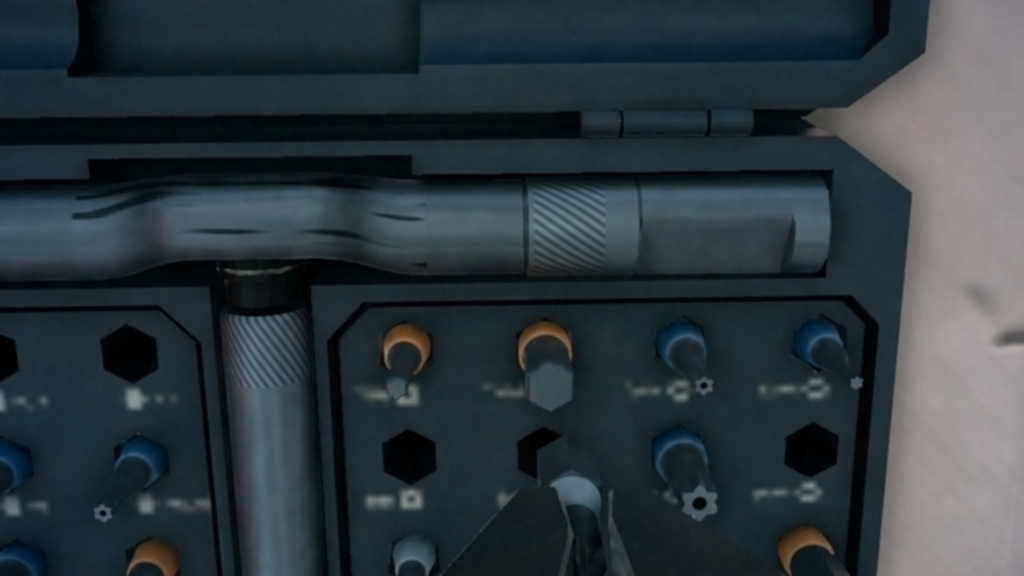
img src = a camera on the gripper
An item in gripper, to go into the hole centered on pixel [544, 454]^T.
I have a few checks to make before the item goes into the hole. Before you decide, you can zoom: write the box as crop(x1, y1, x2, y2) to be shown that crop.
crop(310, 176, 710, 576)
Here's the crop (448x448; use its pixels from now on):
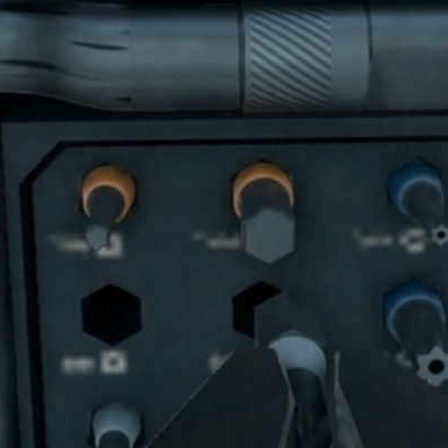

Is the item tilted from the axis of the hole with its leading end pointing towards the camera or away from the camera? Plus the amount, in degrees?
1° towards

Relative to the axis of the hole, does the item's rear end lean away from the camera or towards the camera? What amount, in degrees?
1° away

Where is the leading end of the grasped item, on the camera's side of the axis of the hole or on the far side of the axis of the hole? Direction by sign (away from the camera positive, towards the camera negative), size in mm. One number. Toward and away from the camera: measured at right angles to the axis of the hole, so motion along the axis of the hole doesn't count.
-7

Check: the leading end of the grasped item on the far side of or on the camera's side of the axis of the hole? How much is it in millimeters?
7 mm to the camera's side

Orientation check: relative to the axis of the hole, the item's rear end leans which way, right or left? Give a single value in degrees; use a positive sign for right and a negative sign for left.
0
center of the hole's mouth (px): (262, 312)
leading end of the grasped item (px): (285, 320)
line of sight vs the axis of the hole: 24°
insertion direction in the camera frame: [-0.02, -0.26, 0.96]
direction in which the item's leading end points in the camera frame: [-0.02, -0.27, 0.96]
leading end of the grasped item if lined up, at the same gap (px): (272, 389)
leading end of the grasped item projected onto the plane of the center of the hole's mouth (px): (274, 251)
